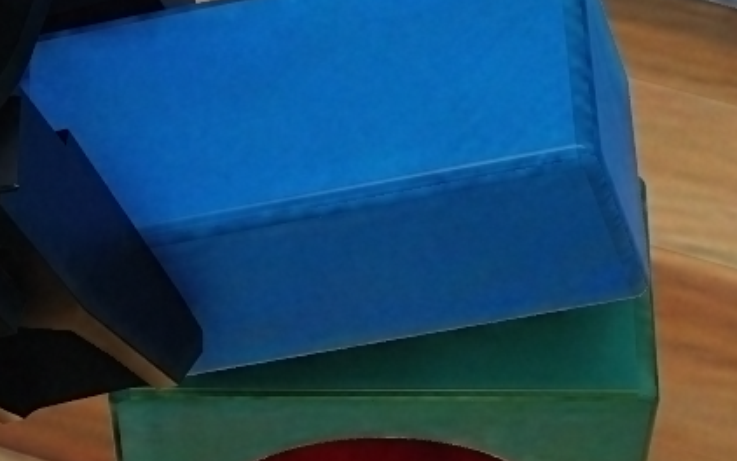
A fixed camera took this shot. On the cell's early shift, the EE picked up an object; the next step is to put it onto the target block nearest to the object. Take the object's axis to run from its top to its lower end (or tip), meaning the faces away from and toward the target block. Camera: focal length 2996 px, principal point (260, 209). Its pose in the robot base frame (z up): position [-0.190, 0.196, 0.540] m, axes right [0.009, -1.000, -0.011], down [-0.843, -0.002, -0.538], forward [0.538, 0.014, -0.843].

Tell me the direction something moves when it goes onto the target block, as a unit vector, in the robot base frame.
[0.00, 0.00, -1.00]
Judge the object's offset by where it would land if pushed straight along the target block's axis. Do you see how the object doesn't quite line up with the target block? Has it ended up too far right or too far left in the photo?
It's ended up too far left.
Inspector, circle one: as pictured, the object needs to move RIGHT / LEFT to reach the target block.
Right
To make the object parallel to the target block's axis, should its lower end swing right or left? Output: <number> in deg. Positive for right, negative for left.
-16.5
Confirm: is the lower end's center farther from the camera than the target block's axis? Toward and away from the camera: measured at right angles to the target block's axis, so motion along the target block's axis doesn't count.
No
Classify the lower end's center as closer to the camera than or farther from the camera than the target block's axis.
Closer
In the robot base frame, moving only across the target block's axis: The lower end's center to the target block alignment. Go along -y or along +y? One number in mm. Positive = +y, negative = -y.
-1.8
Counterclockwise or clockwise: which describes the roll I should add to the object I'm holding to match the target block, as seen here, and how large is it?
Clockwise, 1.9°.
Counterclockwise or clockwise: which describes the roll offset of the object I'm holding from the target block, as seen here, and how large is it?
Counterclockwise, 1.9°.
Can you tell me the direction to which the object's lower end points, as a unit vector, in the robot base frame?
[0.00, -0.28, -0.96]
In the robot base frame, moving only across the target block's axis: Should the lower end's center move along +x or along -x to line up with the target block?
+x
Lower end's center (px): (368, 235)
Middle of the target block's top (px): (382, 280)
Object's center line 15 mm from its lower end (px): (329, 162)
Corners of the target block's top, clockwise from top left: (117, 166), (644, 167), (661, 399), (108, 397)
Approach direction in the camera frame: [0.01, 0.54, 0.84]
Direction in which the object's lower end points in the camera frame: [0.29, 0.51, 0.81]
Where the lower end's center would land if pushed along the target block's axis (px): (366, 286)
